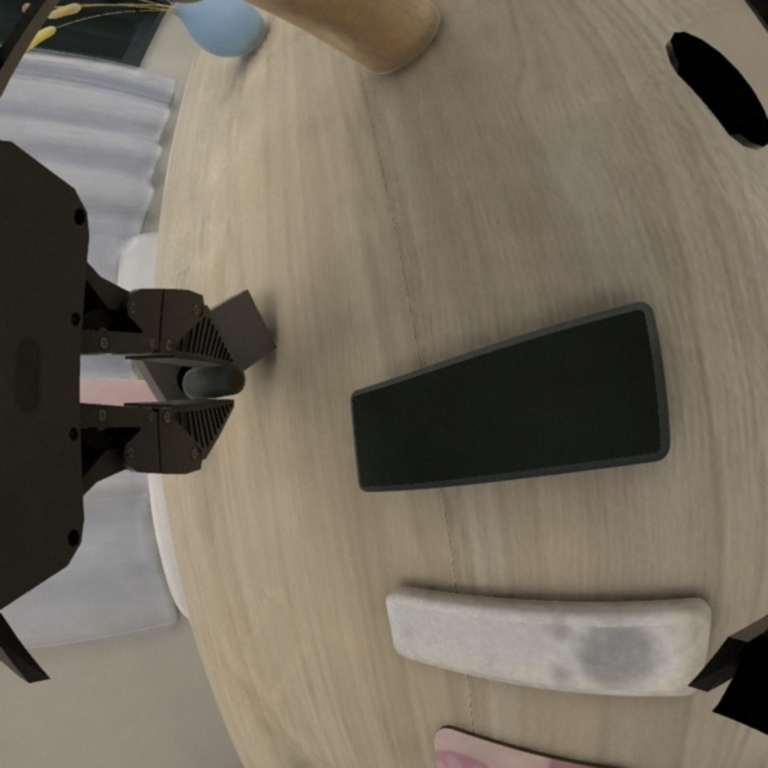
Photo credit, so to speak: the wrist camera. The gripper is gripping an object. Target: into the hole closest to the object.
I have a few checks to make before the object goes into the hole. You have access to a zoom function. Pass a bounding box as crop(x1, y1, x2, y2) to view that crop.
crop(160, 310, 260, 410)
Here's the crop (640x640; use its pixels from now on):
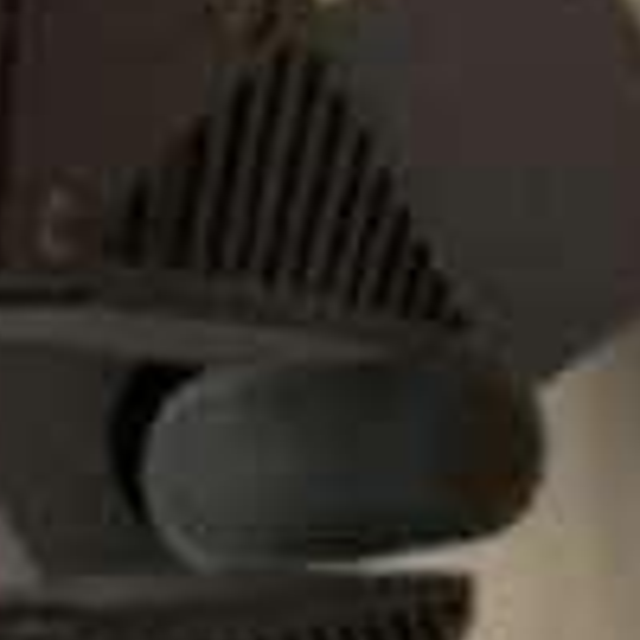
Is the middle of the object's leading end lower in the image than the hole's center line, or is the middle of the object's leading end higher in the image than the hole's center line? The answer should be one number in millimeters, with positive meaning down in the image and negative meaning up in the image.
2.7
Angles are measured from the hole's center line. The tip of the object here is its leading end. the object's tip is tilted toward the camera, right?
yes
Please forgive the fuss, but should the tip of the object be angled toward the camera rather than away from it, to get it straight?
No
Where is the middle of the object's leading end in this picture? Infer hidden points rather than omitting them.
[221, 471]
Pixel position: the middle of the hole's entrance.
[202, 442]
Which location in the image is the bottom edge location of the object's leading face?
[221, 572]
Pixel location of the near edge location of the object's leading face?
[137, 470]
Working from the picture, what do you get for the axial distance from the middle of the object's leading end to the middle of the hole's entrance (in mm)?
7.5
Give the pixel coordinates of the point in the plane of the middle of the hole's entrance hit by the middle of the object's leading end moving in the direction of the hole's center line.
[197, 470]
